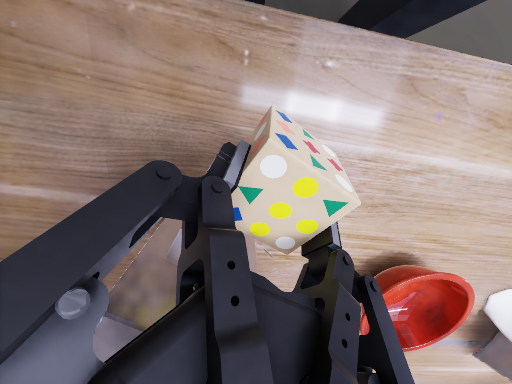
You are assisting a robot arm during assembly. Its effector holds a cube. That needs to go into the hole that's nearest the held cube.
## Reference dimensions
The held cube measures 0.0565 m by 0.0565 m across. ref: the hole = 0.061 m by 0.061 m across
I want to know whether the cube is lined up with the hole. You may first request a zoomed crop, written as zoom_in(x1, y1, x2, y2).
zoom_in(100, 60, 380, 340)
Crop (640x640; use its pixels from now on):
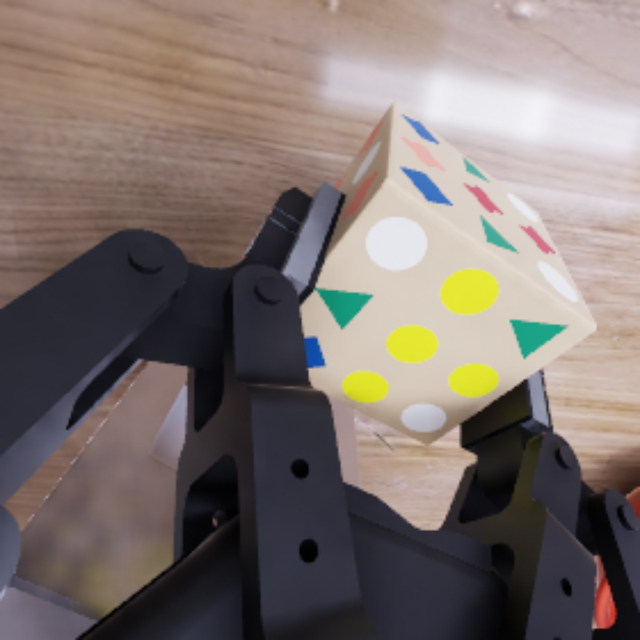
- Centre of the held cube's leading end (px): [354, 334]
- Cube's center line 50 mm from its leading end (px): [465, 218]
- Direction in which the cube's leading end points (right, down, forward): [-0.56, 0.63, 0.54]
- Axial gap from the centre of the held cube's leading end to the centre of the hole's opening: 48.4 mm
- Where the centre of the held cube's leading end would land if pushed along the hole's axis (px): [263, 434]
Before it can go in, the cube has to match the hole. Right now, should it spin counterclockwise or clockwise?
clockwise
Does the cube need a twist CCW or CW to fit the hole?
It needs a 3° twist CW.
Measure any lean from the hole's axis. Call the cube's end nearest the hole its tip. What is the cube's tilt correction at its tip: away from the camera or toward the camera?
The tip needs 18° toward the camera.
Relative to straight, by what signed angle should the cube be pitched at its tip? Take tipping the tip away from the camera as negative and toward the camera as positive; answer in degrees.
+18°
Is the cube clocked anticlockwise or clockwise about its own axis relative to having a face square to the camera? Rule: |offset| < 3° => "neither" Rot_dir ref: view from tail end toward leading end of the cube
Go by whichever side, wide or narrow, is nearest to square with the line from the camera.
Anticlockwise
